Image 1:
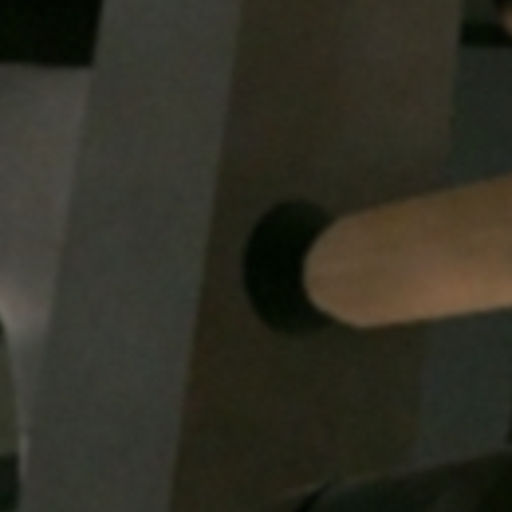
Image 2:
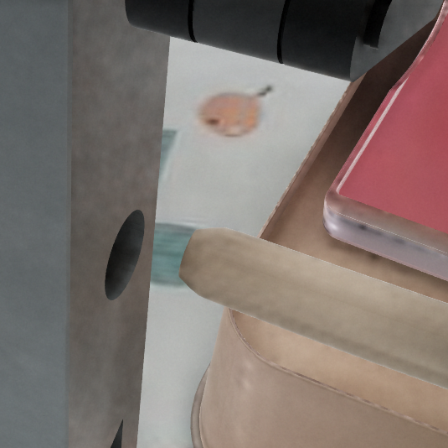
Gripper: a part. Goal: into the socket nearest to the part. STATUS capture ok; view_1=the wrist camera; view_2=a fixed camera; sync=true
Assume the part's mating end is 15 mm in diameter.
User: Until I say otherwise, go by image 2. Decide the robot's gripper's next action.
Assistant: Tilt the part's tail end 4.5 degrees toward the viewer, pivoting on its leading end. Shift the part 4 mm toward the bottom of the picture and 2 mm toward the viewer. Then slide it straight in.
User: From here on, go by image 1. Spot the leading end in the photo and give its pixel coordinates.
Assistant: [335, 275]
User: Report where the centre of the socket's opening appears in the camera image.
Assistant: [300, 268]
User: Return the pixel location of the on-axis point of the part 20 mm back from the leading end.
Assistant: [441, 254]
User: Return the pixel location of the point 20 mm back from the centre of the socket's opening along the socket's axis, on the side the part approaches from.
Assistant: [402, 261]
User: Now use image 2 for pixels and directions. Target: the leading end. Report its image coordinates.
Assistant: [188, 253]
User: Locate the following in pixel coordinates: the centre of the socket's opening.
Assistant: [125, 255]
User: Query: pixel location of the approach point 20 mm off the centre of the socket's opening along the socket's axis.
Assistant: [217, 285]
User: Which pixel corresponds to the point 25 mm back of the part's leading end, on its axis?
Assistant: [308, 295]
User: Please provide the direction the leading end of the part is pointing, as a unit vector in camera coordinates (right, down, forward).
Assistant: [-0.90, -0.37, 0.23]
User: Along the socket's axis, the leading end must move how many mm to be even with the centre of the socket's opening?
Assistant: 12 mm
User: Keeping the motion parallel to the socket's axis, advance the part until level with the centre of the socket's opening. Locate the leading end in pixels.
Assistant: [133, 236]
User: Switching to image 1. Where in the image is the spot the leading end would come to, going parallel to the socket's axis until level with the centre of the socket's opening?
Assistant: [275, 279]
